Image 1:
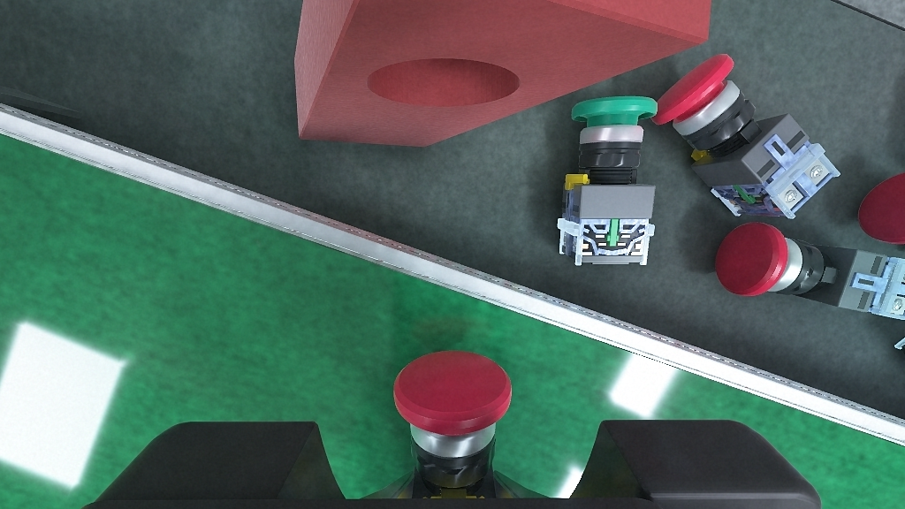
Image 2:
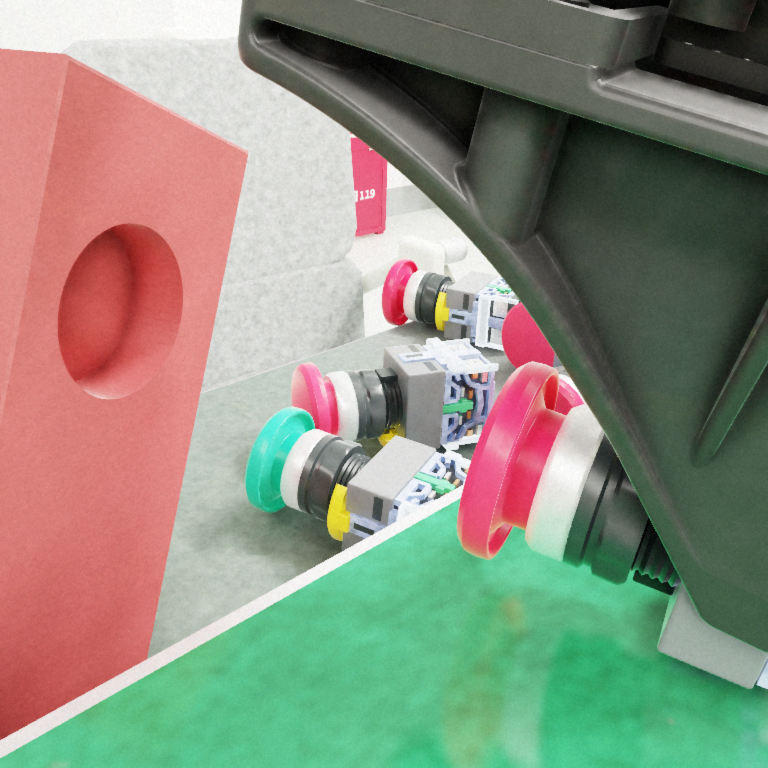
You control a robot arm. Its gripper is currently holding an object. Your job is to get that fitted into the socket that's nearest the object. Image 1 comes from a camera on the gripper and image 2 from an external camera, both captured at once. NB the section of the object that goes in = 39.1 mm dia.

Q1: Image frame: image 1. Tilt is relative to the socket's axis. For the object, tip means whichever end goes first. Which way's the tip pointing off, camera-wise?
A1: Toward the camera.

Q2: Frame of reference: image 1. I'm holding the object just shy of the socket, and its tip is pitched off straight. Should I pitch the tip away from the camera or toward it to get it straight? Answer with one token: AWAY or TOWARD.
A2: AWAY

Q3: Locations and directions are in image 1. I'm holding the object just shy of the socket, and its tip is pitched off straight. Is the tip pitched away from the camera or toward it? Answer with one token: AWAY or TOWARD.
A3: TOWARD

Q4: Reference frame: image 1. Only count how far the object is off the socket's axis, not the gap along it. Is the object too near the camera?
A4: No

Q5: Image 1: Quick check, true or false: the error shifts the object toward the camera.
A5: False

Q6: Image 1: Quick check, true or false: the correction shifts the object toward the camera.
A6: True

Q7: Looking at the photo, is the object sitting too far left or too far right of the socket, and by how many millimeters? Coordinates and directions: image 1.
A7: Too far right, 2 mm
